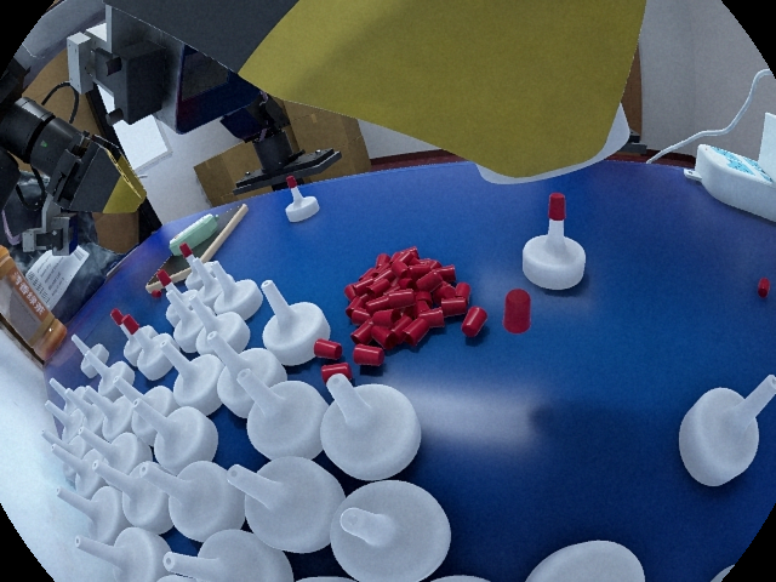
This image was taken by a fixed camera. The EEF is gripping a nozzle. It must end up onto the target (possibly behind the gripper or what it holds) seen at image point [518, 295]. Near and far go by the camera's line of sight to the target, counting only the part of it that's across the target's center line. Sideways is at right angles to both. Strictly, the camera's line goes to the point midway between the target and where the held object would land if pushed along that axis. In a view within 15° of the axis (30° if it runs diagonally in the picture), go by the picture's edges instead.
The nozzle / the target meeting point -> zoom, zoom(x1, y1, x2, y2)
zoom(360, 80, 670, 390)
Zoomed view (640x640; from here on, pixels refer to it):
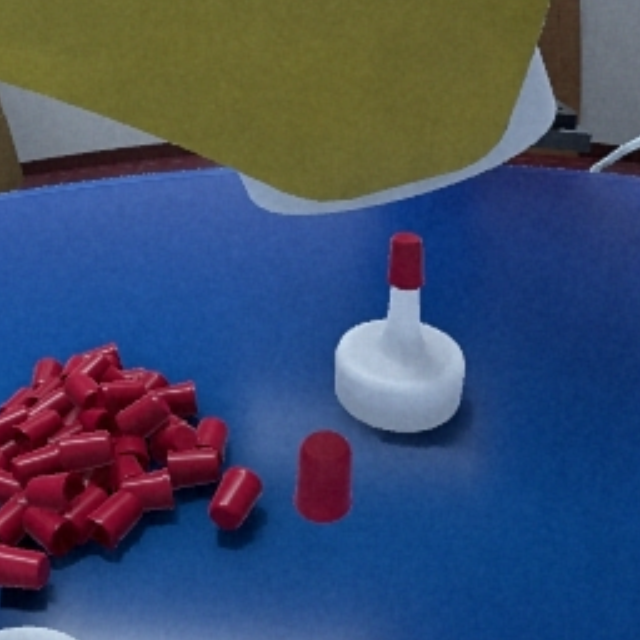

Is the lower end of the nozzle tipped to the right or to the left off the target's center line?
right

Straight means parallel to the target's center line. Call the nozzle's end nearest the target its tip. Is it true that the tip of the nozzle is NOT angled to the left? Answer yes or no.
yes

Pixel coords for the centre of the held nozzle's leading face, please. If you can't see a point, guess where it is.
(398, 139)

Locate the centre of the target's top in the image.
(325, 444)

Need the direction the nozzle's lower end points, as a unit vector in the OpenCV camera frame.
[0.52, 0.74, 0.44]

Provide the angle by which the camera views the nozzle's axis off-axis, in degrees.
74°

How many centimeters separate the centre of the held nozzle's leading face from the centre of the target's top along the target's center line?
3.91 cm

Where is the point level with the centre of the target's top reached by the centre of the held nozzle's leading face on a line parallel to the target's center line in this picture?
(385, 448)
